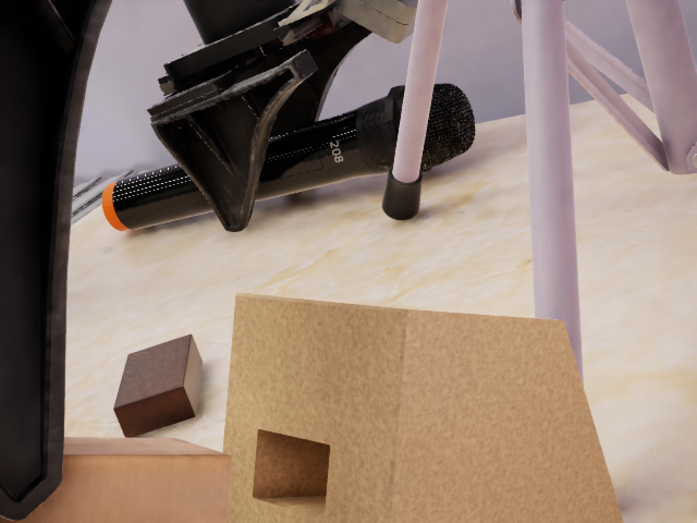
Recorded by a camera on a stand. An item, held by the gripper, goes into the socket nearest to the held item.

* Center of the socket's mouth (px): (290, 472)
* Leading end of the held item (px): (201, 481)
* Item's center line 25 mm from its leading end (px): (86, 482)
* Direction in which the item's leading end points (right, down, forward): [0.84, 0.07, 0.53]
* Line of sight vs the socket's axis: 53°
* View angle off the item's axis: 63°
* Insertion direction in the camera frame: [0.78, 0.07, 0.63]
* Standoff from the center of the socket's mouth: 2.25 cm
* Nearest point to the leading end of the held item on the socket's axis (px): (202, 474)
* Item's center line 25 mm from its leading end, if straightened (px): (93, 484)
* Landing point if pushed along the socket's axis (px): (289, 479)
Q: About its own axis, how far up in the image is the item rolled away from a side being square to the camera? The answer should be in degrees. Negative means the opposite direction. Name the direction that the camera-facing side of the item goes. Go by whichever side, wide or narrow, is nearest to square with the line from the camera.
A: -9
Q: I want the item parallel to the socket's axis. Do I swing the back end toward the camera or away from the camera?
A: Toward
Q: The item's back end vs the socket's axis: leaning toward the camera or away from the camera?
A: Away
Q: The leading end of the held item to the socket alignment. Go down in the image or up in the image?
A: Up
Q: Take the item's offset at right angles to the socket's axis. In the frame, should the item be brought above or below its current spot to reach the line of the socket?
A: Above
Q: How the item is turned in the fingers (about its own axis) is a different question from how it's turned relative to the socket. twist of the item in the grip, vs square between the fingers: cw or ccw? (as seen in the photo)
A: cw
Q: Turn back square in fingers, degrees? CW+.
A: -6°
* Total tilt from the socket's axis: 7°
